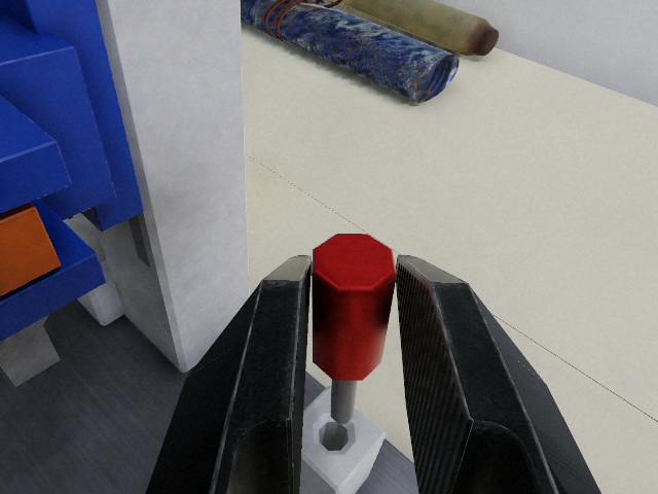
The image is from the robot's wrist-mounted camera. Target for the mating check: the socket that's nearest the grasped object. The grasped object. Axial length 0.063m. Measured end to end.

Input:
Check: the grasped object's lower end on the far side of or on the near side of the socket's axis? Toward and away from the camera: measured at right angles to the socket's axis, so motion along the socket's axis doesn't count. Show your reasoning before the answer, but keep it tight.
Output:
Leading end at (341, 420), socket at (334, 433)
Gap along the axis ≈ 17.9 mm
Pushed straight in, it lands at (334, 447)
Its miss has a component of 14.1 px to the near side
Scale that way ≈ 3.25 px/mm
Offset = 14.1 / 3.25 = 4.3 mm
Answer: near side

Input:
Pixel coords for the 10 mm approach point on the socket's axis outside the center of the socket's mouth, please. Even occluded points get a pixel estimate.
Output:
(337, 418)

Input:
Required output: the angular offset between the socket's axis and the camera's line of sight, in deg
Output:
25

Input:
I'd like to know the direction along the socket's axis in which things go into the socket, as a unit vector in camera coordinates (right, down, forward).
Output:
[-0.10, 0.71, 0.69]

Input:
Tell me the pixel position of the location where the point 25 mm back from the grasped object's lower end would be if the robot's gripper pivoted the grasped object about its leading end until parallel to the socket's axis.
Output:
(353, 373)

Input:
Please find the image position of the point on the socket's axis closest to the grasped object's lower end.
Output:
(340, 405)
